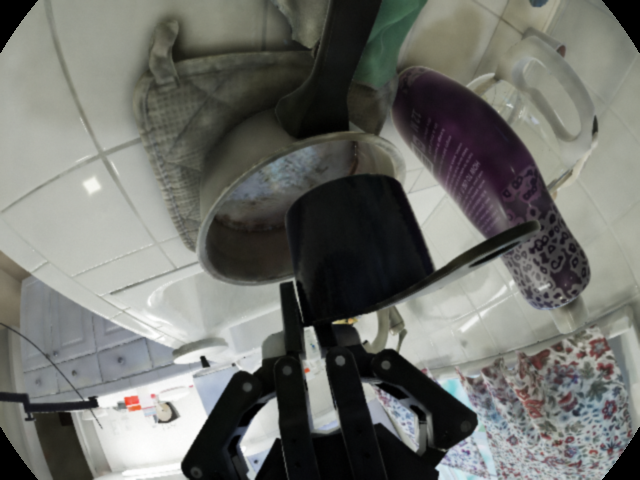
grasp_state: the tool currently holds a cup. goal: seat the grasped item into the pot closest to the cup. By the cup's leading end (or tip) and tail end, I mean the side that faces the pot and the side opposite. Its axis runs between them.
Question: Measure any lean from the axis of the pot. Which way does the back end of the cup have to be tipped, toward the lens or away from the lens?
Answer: Toward the lens
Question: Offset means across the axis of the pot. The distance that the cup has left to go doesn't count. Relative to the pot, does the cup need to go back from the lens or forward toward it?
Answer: Back from the lens, 33.5 mm.
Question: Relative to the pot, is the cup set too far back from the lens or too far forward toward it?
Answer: Too far forward toward the lens, 33.5 mm.
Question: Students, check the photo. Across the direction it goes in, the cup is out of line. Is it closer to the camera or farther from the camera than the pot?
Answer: Closer
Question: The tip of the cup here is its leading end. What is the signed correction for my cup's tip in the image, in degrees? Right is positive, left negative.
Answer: -14°
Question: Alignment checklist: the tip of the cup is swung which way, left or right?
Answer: right
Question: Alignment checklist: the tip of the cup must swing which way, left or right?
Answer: left
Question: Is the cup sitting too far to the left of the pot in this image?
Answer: No
